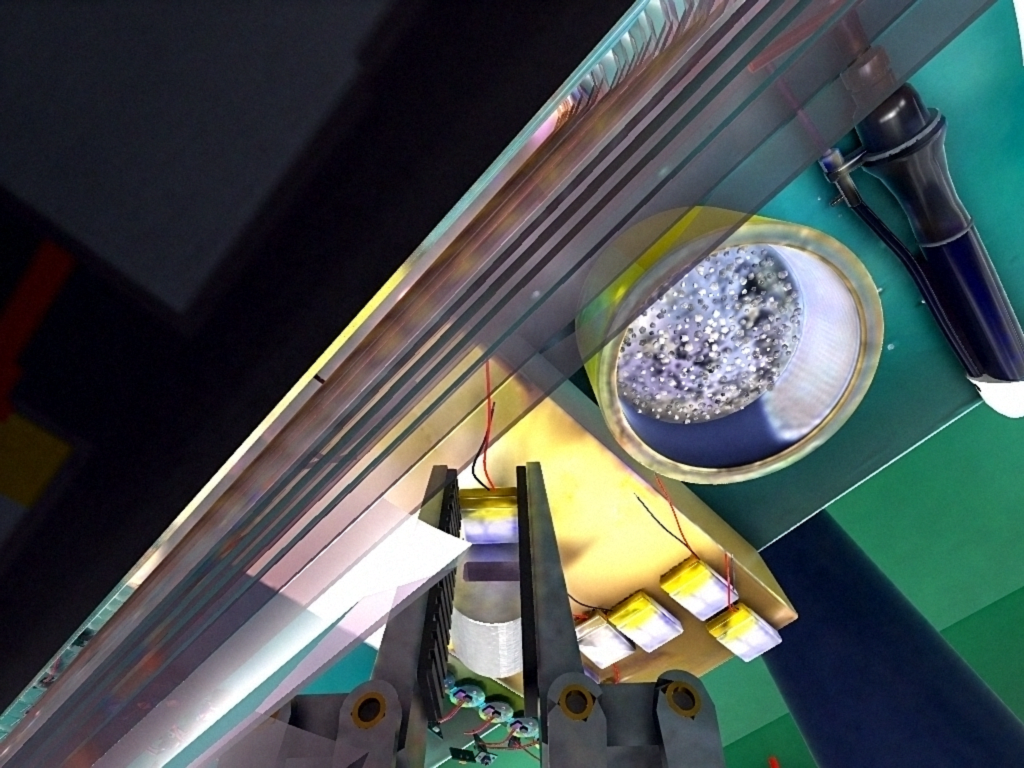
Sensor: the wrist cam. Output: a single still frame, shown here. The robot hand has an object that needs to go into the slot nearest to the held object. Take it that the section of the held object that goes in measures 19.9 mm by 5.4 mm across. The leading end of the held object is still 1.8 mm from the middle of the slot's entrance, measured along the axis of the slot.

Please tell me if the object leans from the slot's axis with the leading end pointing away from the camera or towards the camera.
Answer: away
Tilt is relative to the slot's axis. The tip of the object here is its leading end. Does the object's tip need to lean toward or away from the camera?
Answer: It needs to lean toward the camera.
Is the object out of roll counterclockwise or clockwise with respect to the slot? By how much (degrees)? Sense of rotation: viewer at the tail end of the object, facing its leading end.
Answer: 1° counterclockwise
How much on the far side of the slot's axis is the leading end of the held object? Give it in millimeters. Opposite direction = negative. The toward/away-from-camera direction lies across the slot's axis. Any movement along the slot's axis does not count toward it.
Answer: 12.4
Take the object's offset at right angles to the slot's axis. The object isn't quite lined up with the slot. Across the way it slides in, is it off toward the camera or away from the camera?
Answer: away
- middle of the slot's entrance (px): x=495, y=571
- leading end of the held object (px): x=492, y=537
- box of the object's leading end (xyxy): [464, 529, 520, 545]
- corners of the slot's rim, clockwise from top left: x=464, y=561, x=527, y=561, x=527, y=580, x=462, y=581
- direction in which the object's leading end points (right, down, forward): [0.02, 0.72, 0.69]
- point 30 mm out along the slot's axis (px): x=492, y=515
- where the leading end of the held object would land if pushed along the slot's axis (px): x=492, y=540
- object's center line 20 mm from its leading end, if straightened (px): x=490, y=500
